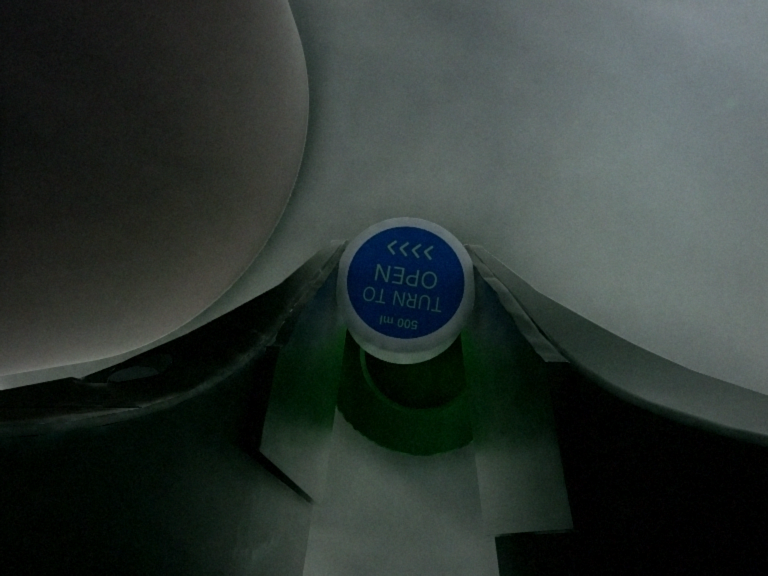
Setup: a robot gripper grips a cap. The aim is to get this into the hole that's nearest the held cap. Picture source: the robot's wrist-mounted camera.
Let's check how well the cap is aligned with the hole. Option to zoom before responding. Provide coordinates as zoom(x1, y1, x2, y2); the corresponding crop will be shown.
zoom(230, 140, 570, 480)
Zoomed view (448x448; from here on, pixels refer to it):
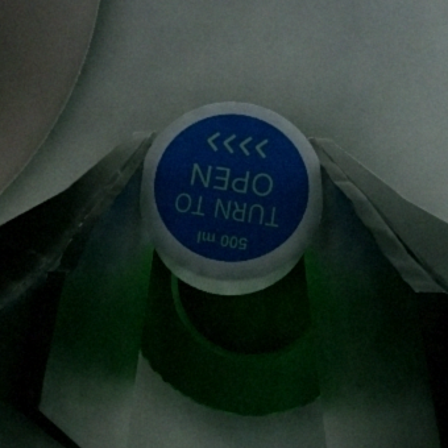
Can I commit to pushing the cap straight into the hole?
No. Swing the cap's back end 4° to the left and 11° toward the bottom of the picture, pivoting on its leading end. Move the cap 3.2 mm to the right and 13.0 mm toward the bottom of the picture. Then slide it straight in.
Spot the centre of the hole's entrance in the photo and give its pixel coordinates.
[249, 281]
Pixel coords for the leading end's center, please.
[229, 212]
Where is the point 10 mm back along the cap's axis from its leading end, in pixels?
[230, 196]
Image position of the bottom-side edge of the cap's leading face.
[230, 295]
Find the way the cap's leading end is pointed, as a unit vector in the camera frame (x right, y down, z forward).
[0.03, 0.28, 0.96]
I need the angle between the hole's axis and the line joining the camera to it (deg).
2°
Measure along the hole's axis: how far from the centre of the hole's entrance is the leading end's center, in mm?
Hard to tell when looking along the axis: about 4 to 18 mm. A look from the side would help.
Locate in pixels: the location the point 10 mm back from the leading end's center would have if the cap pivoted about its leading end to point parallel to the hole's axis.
[226, 207]
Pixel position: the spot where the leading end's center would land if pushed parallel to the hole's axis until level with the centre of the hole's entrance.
[233, 216]
